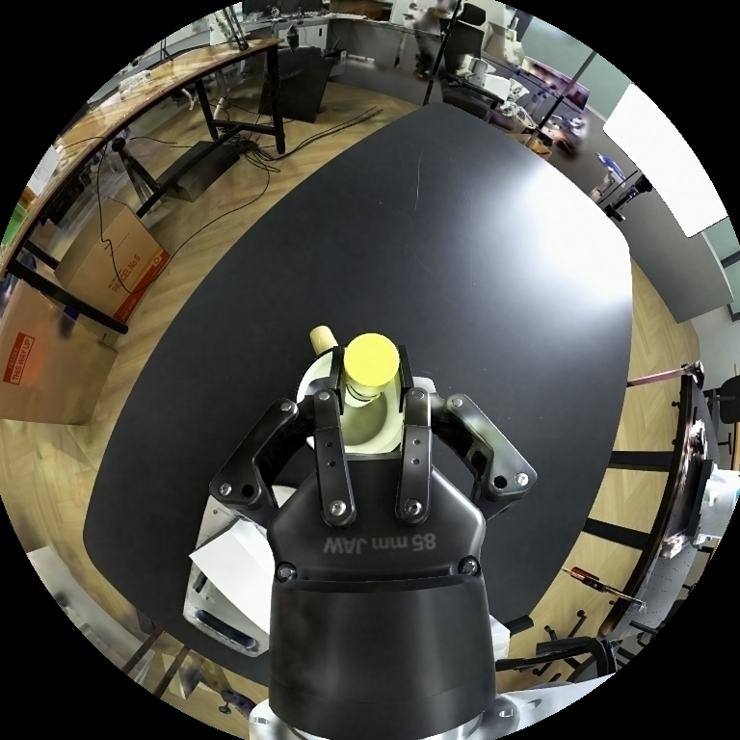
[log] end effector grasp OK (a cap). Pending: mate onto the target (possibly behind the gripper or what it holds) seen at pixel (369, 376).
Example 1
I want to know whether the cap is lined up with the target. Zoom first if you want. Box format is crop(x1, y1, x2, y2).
crop(320, 310, 420, 410)
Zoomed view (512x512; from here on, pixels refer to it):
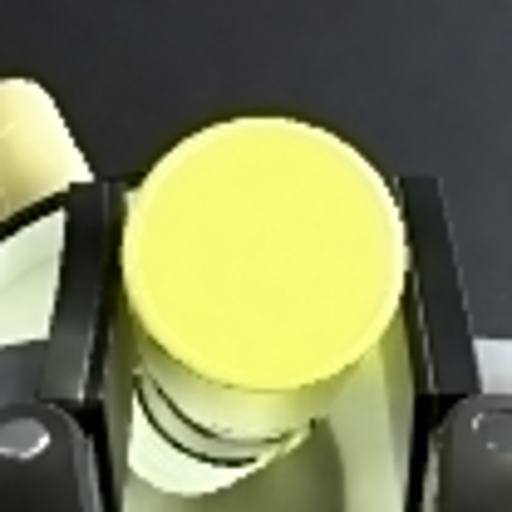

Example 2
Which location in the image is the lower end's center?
(254, 313)

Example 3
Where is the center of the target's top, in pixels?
(253, 338)

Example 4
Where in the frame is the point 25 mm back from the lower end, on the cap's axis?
(262, 261)

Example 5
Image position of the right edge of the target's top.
(350, 340)

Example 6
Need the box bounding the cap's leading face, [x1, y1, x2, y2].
[134, 199, 374, 432]

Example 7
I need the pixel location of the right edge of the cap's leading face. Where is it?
(374, 313)

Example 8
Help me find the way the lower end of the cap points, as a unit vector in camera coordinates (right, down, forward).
[-0.04, 0.23, 0.97]

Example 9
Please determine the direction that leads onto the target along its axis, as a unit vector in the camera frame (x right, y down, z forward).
[-0.13, 0.18, 0.97]

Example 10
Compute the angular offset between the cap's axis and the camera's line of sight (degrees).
13 degrees

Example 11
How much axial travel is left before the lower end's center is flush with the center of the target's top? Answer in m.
Can't tell exactly from nearly end-on: probably 0.0000 to 0.0150 m. A side view would settle it.

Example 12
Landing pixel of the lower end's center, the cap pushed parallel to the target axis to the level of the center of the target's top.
(251, 318)

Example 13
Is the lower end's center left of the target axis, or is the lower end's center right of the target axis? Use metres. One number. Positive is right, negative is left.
-0.0004

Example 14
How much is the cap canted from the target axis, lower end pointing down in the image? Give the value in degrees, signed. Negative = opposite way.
3

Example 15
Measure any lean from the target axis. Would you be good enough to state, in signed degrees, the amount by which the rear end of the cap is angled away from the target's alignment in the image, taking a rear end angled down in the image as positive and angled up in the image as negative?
-3°

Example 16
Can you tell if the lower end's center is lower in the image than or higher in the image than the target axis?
Higher

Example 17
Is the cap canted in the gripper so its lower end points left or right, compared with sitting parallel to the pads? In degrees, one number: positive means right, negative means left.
-2

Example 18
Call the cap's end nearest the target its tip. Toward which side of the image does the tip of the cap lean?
Right

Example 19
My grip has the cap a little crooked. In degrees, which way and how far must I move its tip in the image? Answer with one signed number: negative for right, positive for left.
5°

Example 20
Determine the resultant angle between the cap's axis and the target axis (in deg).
6 degrees
